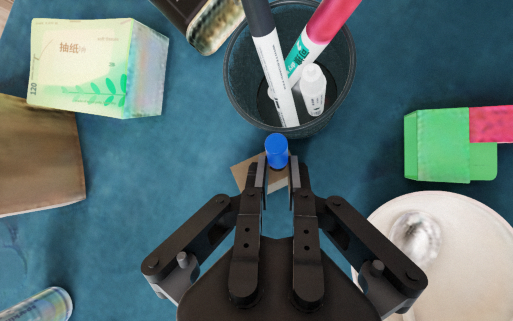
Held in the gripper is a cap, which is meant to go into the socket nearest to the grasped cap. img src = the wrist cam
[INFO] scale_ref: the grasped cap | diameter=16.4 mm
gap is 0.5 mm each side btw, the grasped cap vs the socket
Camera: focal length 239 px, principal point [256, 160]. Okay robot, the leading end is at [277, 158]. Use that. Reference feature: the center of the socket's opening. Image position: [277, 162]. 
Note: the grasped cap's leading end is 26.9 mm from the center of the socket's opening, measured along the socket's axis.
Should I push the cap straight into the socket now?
No. Tilt the cap's rear end 5.0° away from the camera, pivoting on its leading end. Move the cap 1 mm left and 6 mm away from the camera. Then push it straight in.
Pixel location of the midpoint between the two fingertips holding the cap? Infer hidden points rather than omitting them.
[277, 170]
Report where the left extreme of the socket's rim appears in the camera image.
[267, 163]
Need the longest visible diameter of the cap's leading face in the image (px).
21 px
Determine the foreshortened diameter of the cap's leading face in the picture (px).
20 px
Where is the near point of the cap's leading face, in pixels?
[278, 168]
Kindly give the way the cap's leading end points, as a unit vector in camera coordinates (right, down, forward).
[0.11, 0.22, 0.97]
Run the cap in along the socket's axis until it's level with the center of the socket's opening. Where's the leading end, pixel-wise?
[278, 168]
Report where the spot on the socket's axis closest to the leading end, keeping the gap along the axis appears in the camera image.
[276, 152]
